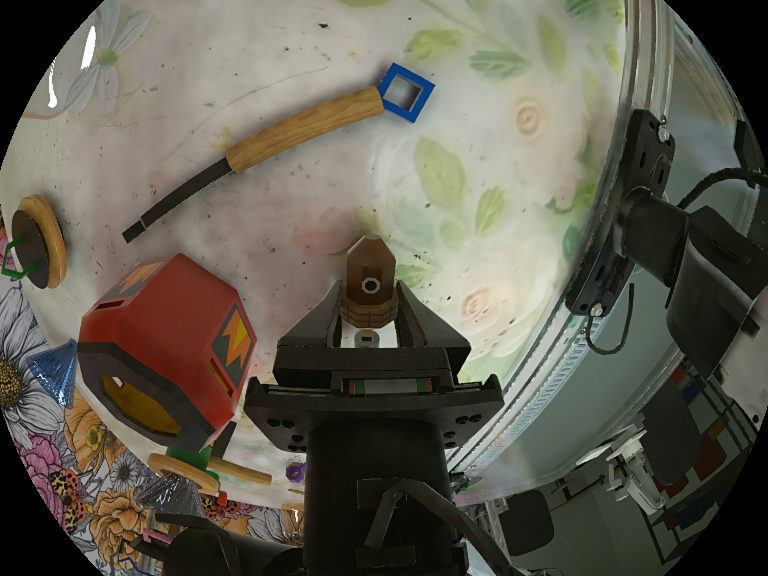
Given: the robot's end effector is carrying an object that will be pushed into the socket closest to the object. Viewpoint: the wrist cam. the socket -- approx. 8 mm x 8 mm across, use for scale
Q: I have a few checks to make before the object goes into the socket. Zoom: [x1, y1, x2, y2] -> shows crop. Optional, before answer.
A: [320, 280, 420, 380]
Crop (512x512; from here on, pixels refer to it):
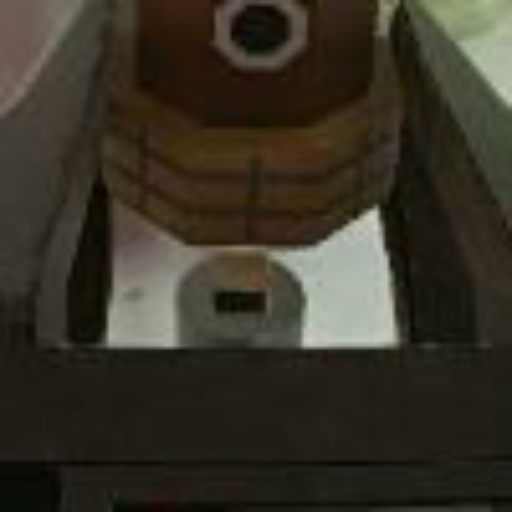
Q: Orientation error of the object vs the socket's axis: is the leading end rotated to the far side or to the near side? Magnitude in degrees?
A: 2.0 degrees to the near side
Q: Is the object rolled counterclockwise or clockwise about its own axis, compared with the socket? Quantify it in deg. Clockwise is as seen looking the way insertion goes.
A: Unclear from this view: probably between 18.0 degrees clockwise and 19.0 degrees counterclockwise. I'd look again from closer, or from another side.
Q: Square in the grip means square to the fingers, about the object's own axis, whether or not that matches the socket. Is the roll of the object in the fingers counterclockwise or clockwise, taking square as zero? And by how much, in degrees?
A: Unclear from this view: somewhere between 7.0 degrees clockwise and 30.0 degrees counterclockwise. I'd look again from closer, or from another side.
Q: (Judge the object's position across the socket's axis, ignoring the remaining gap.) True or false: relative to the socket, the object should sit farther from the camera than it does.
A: True
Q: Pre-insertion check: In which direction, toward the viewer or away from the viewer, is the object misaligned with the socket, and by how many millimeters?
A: Toward the viewer, 5.5 mm
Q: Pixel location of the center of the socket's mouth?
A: (241, 295)
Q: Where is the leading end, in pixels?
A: (240, 274)
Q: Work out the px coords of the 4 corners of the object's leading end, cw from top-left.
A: (214, 258), (265, 259), (267, 291), (215, 290)
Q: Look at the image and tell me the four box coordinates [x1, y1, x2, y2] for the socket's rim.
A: [212, 276, 270, 314]
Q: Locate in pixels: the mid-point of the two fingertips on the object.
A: (248, 43)
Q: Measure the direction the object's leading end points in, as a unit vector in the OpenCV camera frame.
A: [-0.07, 0.87, 0.49]
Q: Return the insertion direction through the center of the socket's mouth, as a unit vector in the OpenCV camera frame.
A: [-0.07, 0.85, 0.52]
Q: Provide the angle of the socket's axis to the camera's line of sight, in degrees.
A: 47.9
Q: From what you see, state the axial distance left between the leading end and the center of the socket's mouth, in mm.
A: 8.8
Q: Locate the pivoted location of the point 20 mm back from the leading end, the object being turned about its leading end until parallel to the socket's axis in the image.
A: (245, 156)
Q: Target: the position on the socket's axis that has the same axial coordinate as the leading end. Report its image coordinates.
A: (242, 248)
